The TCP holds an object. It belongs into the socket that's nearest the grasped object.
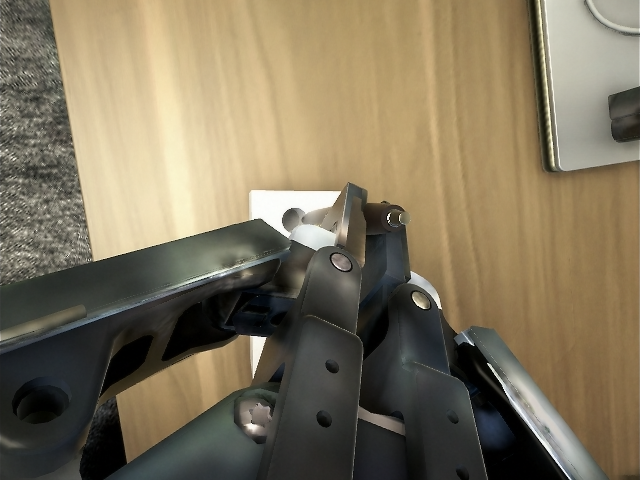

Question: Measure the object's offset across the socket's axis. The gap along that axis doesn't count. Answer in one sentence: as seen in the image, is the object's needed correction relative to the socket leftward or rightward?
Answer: Its needed correction is leftward.
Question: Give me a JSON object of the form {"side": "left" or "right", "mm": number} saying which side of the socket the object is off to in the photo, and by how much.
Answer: {"side": "right", "mm": 6}
